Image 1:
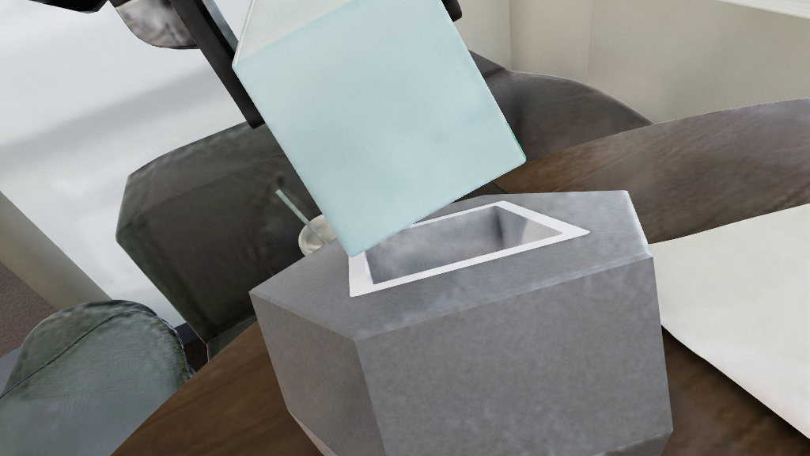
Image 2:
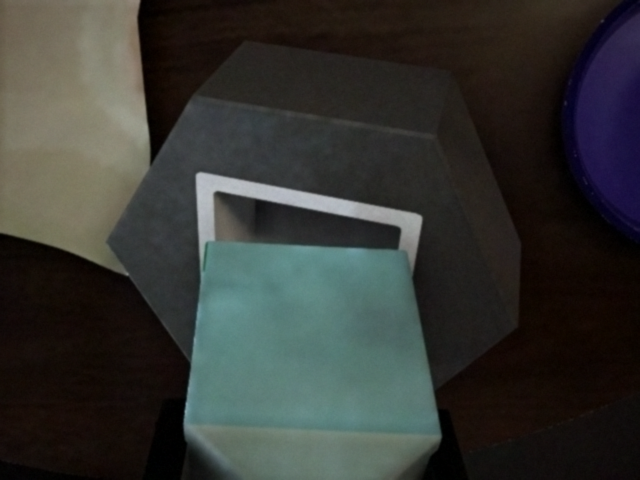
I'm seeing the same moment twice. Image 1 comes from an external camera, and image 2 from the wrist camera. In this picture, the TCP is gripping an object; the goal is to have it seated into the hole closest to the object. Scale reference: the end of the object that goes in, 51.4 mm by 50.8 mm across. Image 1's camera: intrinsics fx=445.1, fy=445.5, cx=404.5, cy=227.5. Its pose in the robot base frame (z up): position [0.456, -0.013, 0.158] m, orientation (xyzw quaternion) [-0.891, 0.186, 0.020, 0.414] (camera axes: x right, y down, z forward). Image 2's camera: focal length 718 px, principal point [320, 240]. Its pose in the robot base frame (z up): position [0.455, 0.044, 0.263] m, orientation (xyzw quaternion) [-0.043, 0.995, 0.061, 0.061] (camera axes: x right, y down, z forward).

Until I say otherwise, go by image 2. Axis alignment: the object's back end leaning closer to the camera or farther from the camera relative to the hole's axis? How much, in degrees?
farther, 3°
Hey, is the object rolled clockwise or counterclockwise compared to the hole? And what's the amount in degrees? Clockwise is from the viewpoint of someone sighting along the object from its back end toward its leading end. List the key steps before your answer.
Across its leading end, its midline runs from [209, 307] to [393, 312]
Matched to the hole, that would run from [209, 309] to [393, 311]
So it's rolled about 1° clockwise
Answer: clockwise, 1°
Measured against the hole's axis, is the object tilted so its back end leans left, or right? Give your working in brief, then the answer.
Leading end at [302, 310]
30 mm back along its center line: [303, 404]
If it were straight, that would be at [269, 390]
The difference has a component of 36.7 px right
At about 4.17 px/mm, that's 36.7 / 4.17 = 8.8 mm
Its back end leans asin(8.8 / 30) = 17° that way, so its leading end points left
Answer: right
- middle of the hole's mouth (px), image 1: [445, 237]
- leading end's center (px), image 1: [428, 207]
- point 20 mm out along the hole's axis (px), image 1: [431, 173]
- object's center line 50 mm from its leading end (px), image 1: [343, 57]
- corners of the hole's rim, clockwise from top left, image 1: [360, 240], [495, 205], [565, 233], [369, 286]
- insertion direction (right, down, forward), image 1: [0.23, 0.95, 0.21]
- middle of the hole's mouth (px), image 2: [301, 284]
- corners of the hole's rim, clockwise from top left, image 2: [212, 190], [402, 225], [380, 367], [217, 332]
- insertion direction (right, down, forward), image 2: [0.24, -0.56, 0.79]
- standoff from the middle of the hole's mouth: 10.4 mm
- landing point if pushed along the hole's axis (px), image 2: [311, 286]
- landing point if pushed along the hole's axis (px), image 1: [435, 240]
